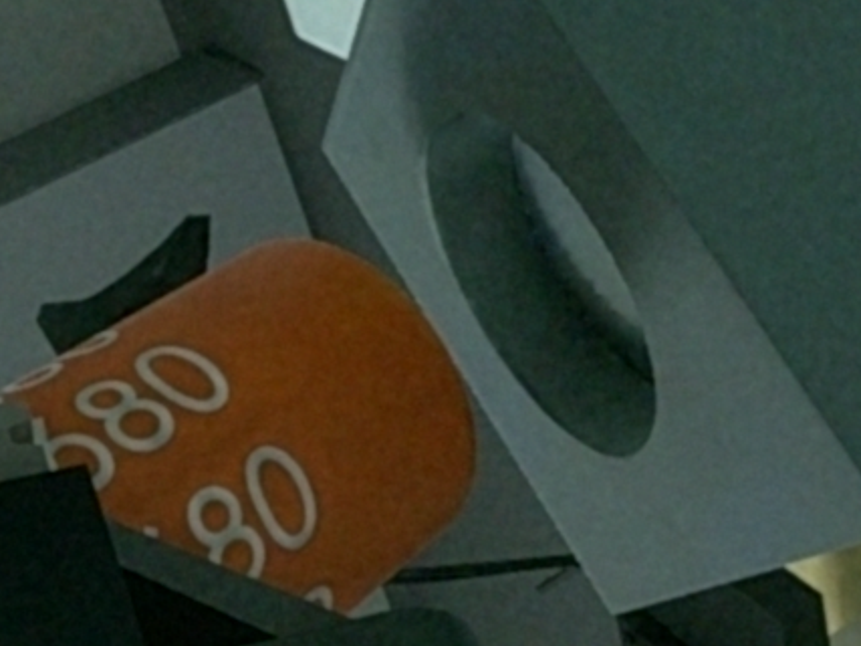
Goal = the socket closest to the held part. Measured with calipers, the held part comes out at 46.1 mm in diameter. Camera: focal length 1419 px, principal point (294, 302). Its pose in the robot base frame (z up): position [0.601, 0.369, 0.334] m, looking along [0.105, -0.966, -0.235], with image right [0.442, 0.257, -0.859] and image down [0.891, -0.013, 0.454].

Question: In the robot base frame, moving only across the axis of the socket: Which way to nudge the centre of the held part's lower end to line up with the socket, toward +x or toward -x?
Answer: -x
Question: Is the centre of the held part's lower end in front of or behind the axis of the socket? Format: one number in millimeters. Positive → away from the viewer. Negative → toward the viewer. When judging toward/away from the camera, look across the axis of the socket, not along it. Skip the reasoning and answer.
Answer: 10.7
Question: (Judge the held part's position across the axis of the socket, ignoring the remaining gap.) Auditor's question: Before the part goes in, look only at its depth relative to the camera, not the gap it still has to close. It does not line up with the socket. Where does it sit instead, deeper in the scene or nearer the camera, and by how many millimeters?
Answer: Deeper in the scene, 10.7 mm
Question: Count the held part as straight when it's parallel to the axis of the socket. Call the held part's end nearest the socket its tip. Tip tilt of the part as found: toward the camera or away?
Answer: As found, the tip is tilted 26° away from the camera.
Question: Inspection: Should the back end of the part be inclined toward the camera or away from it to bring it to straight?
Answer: The back end should be inclined 26° away from the camera.
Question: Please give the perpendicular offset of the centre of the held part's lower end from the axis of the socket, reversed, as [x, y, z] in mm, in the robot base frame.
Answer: [-2.0, 10.5, 0.0]
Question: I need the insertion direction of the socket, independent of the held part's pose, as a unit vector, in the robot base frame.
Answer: [0.00, 0.00, -1.00]
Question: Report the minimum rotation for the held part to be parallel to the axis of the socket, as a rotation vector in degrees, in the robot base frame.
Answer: [27, 0, 0]
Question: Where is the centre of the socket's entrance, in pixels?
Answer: (531, 286)
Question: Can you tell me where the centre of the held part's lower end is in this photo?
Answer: (339, 393)
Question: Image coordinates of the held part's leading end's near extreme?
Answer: (439, 328)
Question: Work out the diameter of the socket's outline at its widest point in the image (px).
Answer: 382
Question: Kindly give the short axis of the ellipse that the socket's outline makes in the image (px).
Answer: 147
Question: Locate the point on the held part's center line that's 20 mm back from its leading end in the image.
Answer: (240, 463)
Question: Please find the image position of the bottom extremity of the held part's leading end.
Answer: (430, 536)
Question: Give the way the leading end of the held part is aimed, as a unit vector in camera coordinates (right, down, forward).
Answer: [0.65, -0.40, 0.64]
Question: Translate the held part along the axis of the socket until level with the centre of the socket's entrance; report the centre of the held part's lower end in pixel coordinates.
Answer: (506, 301)
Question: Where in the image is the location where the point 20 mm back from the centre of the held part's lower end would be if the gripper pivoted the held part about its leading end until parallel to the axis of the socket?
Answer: (211, 463)
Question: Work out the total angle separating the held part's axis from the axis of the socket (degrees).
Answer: 27
